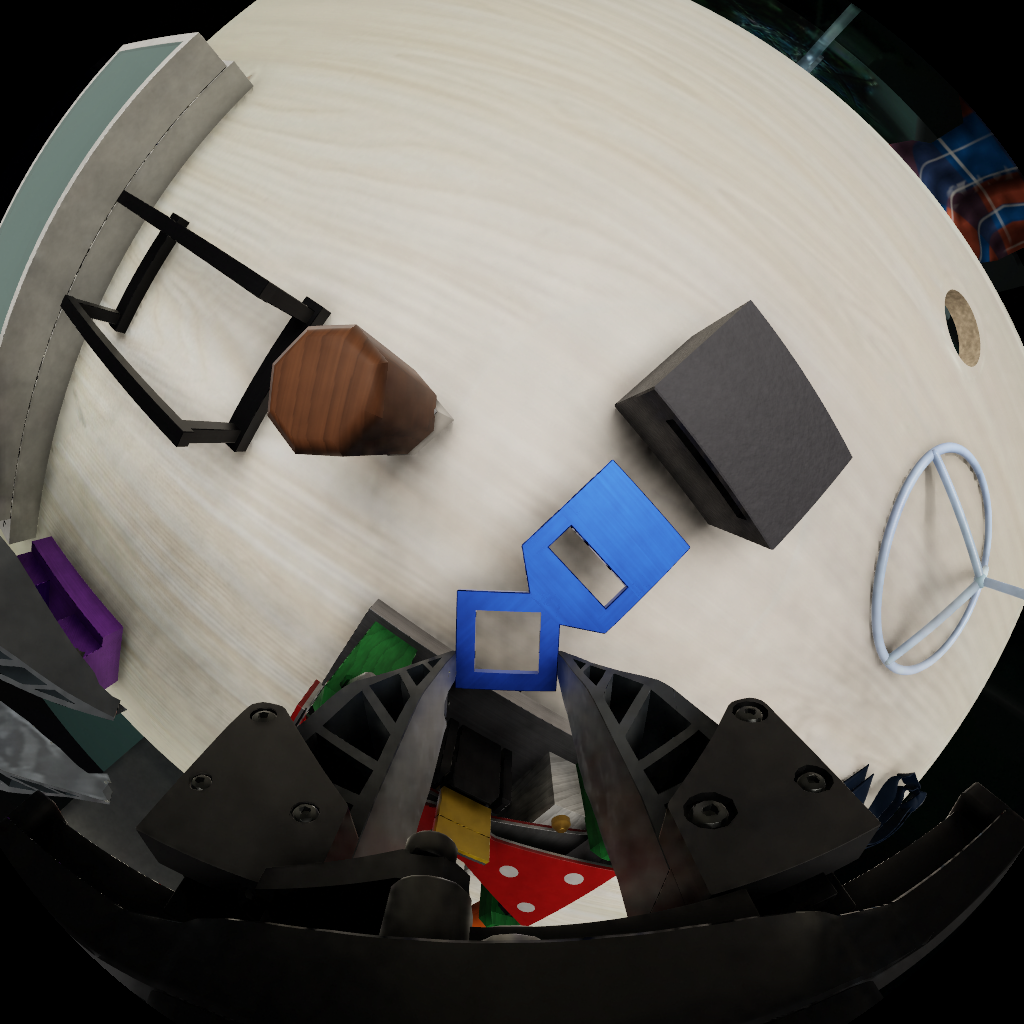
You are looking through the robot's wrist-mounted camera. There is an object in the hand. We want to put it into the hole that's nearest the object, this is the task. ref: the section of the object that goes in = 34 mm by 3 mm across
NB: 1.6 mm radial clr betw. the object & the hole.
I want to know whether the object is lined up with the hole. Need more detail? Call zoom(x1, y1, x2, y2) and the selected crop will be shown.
zoom(390, 350, 880, 840)
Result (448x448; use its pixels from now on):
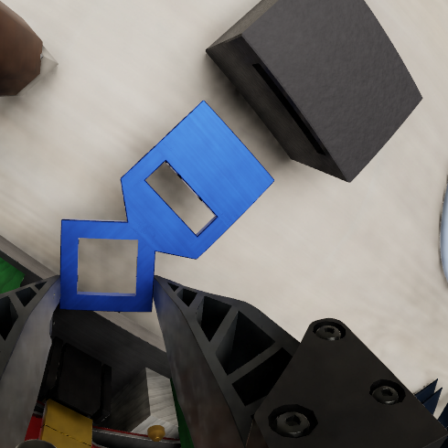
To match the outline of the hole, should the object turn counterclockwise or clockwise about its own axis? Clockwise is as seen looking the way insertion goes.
clockwise
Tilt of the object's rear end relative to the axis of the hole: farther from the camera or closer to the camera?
closer
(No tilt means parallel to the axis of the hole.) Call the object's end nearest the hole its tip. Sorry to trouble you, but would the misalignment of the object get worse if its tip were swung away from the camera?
Yes
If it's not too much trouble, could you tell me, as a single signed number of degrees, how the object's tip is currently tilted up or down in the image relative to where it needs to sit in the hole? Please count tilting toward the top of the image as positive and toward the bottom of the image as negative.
+3°
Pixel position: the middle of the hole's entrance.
[291, 110]
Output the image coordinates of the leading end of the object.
[239, 140]
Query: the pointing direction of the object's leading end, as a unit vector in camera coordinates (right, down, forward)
[0.73, -0.68, 0.04]
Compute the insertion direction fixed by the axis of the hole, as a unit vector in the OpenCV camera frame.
[0.74, -0.66, -0.10]
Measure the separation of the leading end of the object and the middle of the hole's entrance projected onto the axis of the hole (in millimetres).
19 mm
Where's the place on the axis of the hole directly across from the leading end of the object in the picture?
[249, 150]
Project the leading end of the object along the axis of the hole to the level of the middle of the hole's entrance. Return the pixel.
[280, 101]
